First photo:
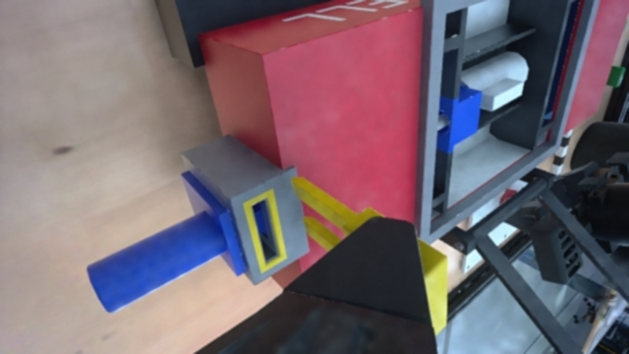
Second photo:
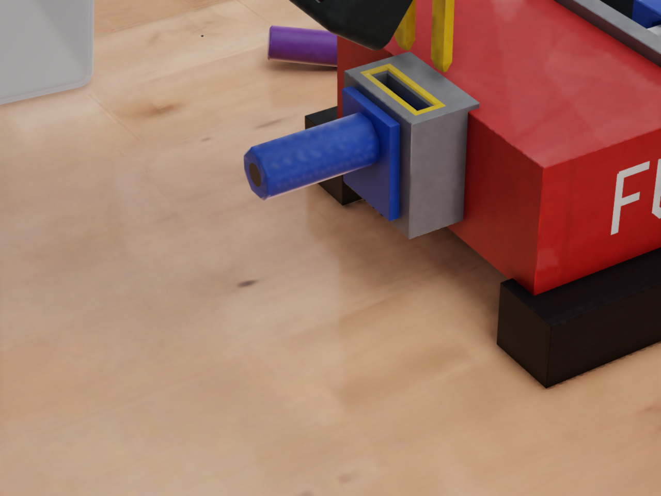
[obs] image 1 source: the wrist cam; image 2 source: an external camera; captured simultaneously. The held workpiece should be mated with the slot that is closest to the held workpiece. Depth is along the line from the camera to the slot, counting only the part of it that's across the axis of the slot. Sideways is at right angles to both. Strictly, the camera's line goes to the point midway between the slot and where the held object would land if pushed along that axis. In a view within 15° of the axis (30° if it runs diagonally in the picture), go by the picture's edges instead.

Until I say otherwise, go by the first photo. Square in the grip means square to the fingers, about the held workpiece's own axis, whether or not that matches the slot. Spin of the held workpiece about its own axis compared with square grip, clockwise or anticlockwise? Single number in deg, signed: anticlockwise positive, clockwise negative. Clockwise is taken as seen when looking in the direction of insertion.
5
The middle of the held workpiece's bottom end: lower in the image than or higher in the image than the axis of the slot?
higher
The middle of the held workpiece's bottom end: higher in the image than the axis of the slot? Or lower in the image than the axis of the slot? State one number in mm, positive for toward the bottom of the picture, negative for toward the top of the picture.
-16.0
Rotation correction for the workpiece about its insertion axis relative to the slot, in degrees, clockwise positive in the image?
+7
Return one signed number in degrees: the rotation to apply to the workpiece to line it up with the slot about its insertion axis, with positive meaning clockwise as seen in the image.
7
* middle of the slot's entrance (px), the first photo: (266, 233)
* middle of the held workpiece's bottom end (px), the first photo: (299, 202)
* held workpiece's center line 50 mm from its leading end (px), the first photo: (402, 281)
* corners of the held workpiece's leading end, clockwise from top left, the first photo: (288, 178), (294, 174), (308, 224), (303, 227)
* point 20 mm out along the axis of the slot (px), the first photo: (297, 262)
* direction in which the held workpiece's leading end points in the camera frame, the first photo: [-0.60, -0.39, 0.70]
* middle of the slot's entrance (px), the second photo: (402, 88)
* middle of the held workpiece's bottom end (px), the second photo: (422, 59)
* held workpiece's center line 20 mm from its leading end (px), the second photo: (423, 5)
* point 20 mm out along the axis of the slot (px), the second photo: (403, 35)
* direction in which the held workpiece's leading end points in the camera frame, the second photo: [0.01, 0.82, 0.57]
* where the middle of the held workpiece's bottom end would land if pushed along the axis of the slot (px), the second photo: (422, 68)
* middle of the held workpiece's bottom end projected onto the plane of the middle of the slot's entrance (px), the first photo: (293, 198)
